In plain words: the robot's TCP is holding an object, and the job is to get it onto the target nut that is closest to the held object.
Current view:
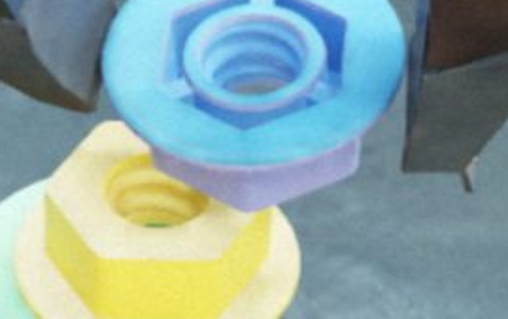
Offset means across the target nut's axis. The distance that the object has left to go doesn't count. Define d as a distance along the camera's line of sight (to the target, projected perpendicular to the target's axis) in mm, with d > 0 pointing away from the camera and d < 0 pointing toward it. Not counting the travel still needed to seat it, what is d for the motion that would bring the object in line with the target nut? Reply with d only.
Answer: -1.4

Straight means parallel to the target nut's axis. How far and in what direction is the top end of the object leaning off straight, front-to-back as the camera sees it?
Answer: 5° toward the camera

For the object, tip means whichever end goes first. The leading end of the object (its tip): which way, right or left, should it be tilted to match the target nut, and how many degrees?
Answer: Left, 5°

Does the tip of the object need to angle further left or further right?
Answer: Further left

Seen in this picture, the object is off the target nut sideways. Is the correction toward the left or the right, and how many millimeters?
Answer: Toward the left, 11.4 mm

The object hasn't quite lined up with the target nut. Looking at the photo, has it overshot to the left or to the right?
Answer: It has overshot to the right.

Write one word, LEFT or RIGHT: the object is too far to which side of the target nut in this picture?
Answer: RIGHT
